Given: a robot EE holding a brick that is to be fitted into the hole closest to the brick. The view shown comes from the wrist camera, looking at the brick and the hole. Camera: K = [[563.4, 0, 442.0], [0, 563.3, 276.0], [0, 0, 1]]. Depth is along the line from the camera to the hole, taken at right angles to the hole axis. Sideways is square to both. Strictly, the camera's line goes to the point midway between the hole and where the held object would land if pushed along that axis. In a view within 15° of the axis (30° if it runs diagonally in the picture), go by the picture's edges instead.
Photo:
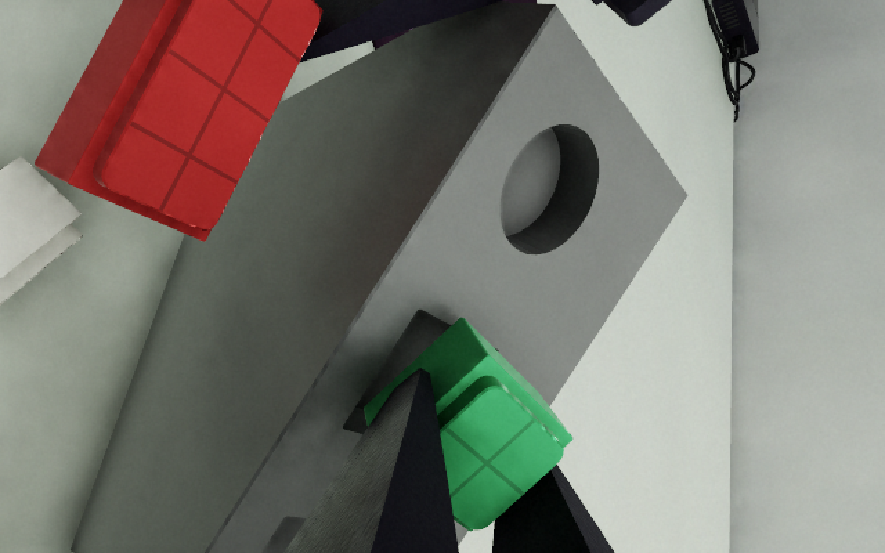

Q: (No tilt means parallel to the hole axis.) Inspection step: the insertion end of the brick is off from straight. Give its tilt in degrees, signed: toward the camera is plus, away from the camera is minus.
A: -18°

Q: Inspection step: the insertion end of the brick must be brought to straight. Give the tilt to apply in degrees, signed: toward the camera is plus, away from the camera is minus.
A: 18°

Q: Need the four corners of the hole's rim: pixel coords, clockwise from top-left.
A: (418, 308), (499, 350), (433, 452), (341, 428)

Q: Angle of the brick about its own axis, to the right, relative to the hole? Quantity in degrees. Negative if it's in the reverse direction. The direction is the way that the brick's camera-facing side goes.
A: 11

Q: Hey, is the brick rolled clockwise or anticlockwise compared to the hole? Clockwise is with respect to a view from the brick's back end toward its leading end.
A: Clockwise

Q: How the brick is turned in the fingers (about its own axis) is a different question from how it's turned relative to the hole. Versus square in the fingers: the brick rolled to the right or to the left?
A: Right

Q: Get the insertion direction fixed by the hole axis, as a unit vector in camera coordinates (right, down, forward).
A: [-0.56, -0.38, 0.73]

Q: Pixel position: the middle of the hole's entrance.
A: (426, 386)

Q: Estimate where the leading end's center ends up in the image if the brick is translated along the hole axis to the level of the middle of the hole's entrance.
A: (431, 378)

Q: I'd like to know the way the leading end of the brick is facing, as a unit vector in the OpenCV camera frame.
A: [-0.25, -0.33, 0.91]

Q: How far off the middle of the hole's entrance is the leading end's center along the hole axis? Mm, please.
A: 10.4 mm

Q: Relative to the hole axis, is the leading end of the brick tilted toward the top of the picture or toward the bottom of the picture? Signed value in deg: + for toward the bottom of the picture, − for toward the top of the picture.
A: -12

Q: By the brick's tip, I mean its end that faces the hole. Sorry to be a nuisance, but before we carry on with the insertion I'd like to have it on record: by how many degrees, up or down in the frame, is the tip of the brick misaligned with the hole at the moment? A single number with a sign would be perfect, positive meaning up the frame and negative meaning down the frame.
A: +12°

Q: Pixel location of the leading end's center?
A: (454, 401)

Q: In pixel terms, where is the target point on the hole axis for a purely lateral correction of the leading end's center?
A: (449, 409)

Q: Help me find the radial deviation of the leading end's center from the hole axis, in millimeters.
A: 2.4 mm
